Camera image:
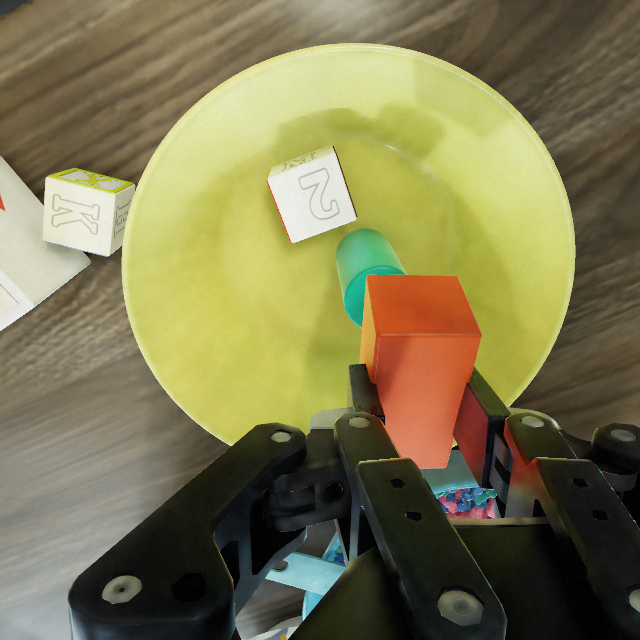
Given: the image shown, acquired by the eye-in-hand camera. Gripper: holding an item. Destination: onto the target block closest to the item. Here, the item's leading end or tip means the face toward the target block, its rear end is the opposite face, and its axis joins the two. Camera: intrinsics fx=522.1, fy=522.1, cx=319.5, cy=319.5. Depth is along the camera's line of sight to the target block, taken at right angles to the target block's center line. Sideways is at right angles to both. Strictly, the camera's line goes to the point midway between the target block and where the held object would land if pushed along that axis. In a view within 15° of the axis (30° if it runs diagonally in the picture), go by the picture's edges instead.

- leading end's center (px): (401, 345)
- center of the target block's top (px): (380, 300)
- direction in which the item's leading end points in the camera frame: [-0.02, -0.62, 0.78]
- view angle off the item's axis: 42°
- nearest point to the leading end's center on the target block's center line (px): (392, 333)
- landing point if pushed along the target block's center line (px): (388, 311)

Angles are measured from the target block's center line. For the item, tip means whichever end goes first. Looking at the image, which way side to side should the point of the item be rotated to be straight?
Left

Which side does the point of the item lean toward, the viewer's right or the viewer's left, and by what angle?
The viewer's right, 6°

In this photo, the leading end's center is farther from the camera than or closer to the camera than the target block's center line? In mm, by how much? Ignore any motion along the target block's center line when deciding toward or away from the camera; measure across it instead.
6 mm farther

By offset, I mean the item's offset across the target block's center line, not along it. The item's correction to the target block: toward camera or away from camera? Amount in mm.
Toward camera, 6 mm.

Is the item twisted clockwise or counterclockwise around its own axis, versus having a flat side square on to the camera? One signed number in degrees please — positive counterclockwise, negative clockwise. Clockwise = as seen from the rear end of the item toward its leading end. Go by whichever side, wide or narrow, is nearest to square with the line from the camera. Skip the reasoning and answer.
-15

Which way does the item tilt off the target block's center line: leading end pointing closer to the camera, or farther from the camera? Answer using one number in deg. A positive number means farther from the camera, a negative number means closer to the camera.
-14

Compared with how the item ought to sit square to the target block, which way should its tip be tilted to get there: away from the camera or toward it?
Away from the camera

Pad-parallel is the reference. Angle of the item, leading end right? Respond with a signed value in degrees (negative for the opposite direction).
0

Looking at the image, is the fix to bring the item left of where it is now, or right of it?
The fix is to bring it left.

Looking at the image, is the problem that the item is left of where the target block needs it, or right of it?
It's right of it.
